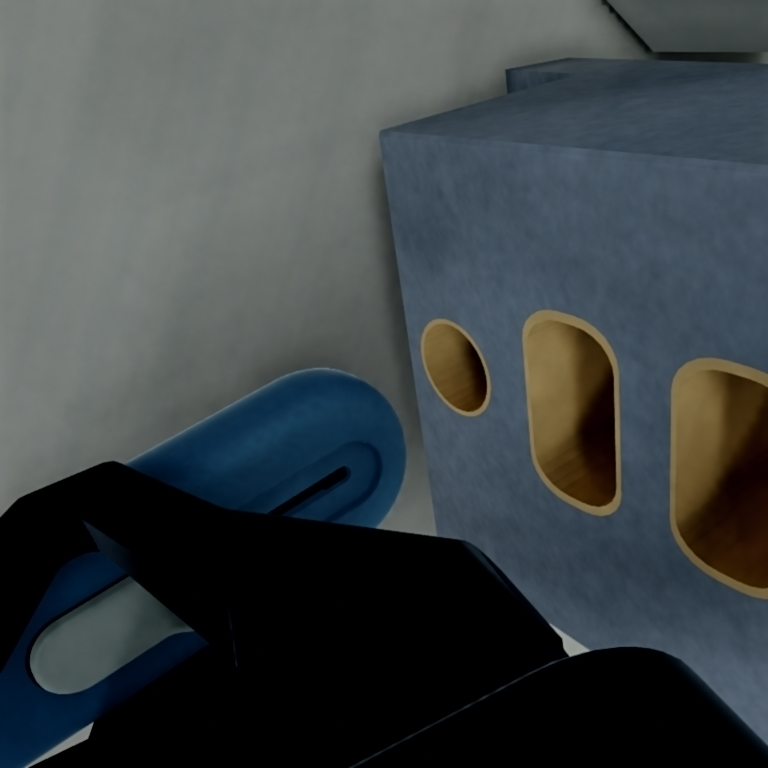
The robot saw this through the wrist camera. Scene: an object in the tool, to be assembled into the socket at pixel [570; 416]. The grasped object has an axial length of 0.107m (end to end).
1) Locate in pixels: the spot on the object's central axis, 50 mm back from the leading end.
[113, 589]
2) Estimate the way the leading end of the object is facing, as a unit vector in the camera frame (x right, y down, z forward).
[0.79, -0.46, 0.40]
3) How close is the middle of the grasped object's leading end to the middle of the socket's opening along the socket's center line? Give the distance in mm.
30.3 mm
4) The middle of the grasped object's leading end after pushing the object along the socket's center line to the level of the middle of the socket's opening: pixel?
[523, 353]
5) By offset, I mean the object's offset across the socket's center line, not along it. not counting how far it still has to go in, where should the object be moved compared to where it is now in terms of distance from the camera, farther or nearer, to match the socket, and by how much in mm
nearer, 3.2 mm
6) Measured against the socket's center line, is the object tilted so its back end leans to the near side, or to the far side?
far side
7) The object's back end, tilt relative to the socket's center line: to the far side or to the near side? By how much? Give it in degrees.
far side, 6°
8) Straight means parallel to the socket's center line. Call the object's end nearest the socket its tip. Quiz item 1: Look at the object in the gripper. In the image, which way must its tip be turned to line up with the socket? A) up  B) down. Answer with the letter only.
B
